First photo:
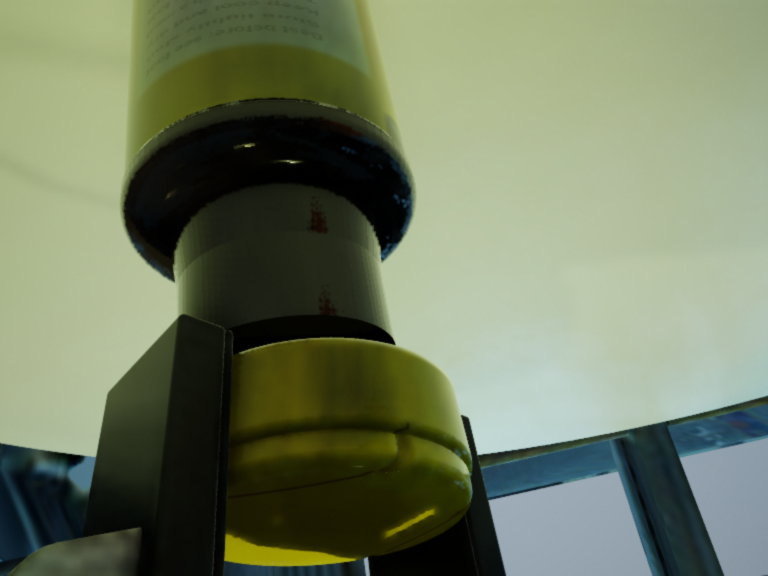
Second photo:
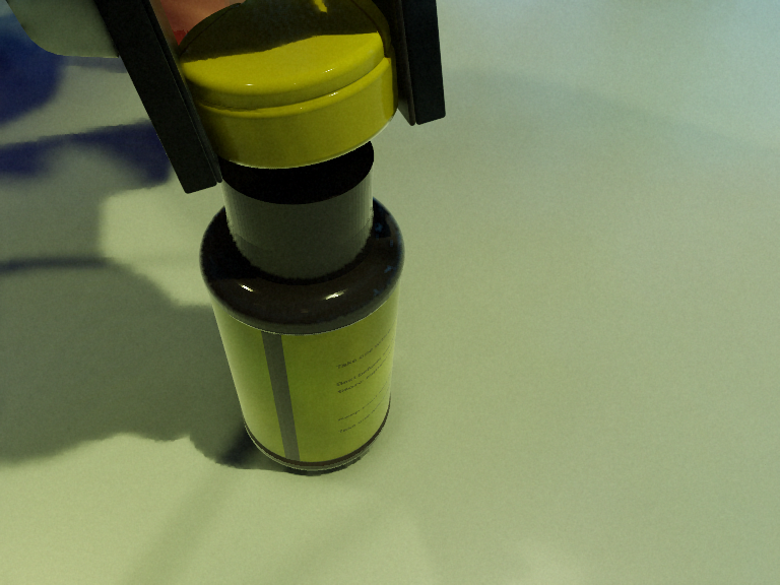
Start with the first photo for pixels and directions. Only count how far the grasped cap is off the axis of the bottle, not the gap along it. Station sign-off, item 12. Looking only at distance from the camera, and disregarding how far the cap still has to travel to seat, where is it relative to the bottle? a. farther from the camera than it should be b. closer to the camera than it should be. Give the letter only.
b
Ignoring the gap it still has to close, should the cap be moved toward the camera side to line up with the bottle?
No
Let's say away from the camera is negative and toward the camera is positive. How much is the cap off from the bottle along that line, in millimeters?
+0.8 mm
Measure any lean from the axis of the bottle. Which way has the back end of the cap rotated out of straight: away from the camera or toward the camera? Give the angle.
Toward the camera, 7.9°
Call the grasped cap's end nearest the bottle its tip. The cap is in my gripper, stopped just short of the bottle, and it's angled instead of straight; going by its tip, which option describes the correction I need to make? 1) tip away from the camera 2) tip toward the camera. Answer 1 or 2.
2
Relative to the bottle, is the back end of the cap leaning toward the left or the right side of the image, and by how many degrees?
Toward the left side, 3.3 degrees
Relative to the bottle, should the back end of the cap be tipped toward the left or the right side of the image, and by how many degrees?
Toward the right side, 3.3 degrees
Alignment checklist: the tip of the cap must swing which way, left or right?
left
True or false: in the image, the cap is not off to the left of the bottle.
True
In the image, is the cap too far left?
No
